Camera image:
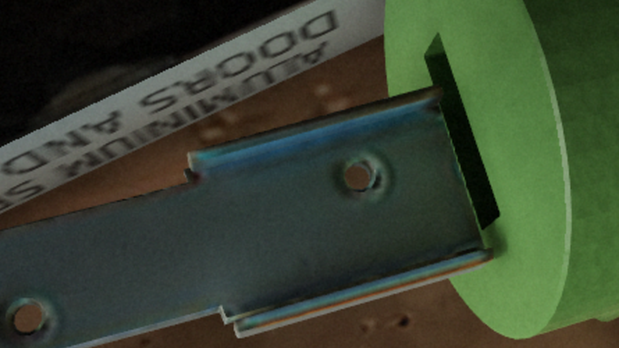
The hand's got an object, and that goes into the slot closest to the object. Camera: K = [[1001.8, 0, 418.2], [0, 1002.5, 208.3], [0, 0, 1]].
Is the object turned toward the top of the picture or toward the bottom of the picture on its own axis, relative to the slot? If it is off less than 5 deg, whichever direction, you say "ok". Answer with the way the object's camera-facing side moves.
ok
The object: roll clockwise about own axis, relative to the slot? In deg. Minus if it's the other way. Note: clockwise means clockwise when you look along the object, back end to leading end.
+1
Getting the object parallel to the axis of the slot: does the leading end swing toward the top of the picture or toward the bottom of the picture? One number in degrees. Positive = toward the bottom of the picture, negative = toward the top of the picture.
+1
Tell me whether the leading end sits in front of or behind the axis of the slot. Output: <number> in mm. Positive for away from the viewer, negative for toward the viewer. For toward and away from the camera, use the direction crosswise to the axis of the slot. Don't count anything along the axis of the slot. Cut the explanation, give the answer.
-3.0
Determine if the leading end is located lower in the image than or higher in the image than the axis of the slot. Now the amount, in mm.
lower, 9.0 mm
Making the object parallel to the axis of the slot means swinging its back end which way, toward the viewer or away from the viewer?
toward
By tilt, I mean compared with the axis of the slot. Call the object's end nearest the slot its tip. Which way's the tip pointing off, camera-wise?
Toward the camera.
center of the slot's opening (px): (460, 131)
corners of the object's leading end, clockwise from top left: (442, 81), (500, 255), (489, 264), (433, 98)
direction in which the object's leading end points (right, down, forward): [0.94, -0.26, 0.24]
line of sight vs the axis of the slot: 69 deg
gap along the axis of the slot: 2.2 mm
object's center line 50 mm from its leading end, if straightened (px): (235, 230)
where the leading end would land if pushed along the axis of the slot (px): (474, 171)
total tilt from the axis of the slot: 5 deg
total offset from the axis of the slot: 9.5 mm
